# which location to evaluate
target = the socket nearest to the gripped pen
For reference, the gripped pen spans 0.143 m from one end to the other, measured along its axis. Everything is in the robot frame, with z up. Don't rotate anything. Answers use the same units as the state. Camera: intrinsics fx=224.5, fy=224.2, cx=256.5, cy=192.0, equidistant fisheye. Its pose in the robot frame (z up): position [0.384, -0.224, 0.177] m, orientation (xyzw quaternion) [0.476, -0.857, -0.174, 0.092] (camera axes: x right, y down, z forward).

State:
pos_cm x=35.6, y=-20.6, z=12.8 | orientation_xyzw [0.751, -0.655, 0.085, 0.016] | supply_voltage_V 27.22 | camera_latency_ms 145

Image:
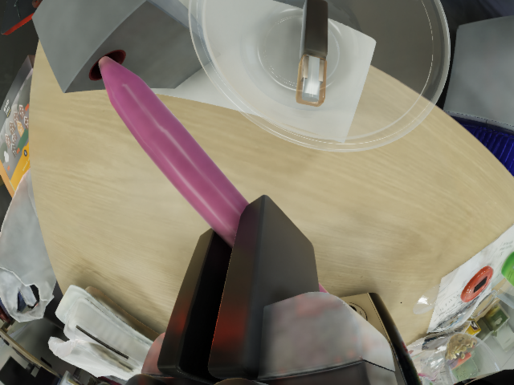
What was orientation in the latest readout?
[0.751, -0.655, 0.085, 0.016]
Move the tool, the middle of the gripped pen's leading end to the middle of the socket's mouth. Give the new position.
x=35.9, y=-20.2, z=11.9
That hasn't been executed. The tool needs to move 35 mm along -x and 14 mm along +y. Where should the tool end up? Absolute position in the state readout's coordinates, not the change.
x=32.1, y=-19.2, z=12.8
